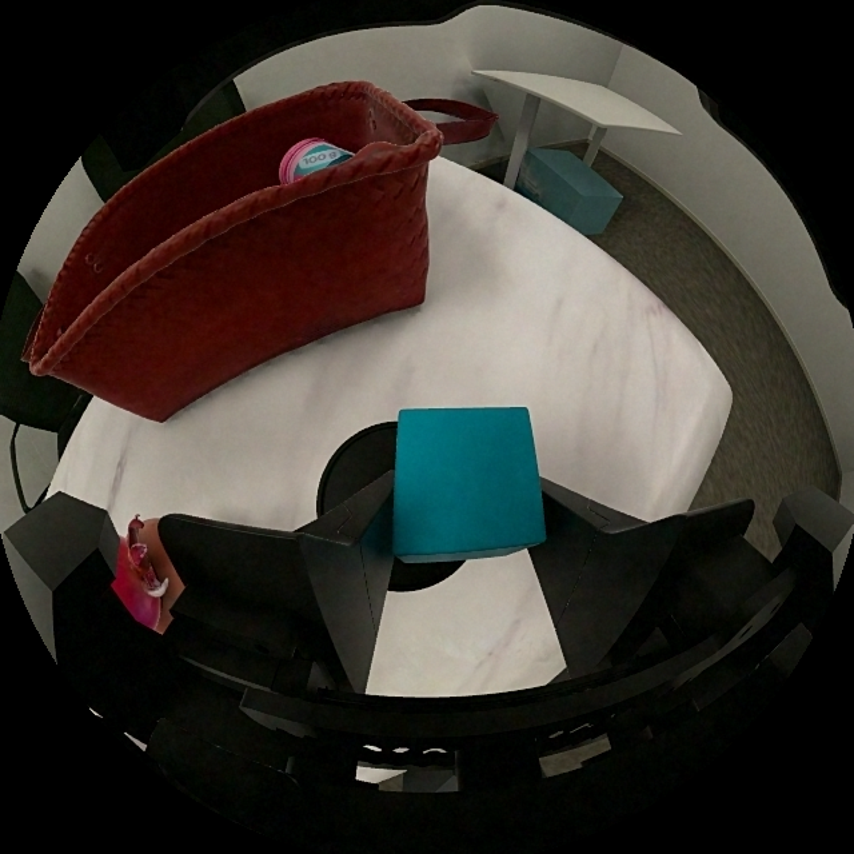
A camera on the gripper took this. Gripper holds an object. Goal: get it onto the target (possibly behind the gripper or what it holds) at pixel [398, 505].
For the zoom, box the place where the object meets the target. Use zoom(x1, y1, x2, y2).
zoom(280, 360, 730, 810)
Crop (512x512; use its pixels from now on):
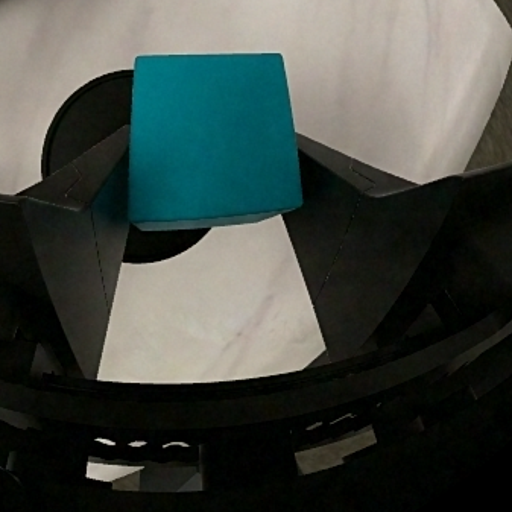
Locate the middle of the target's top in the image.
(134, 165)
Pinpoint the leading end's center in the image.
(200, 167)
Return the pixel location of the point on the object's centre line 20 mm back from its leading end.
(208, 151)
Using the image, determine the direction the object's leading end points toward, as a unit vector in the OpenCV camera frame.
[-0.03, 0.48, 0.87]
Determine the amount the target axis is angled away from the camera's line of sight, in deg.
5°
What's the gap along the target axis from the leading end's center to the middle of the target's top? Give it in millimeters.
Hard to tell from nearly end-on: about 21 to 38 mm. A look from the side would help.
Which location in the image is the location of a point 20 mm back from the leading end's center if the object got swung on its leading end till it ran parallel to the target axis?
(207, 169)
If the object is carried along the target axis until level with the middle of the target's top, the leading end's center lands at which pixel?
(191, 165)
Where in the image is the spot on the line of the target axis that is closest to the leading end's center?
(127, 168)
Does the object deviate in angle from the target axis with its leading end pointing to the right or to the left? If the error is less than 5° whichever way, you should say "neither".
neither
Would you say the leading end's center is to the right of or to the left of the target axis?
right
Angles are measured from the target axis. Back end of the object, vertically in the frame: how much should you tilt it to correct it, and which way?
16°, down
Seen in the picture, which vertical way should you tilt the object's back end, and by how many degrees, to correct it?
Down, 16°
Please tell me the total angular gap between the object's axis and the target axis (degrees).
16°
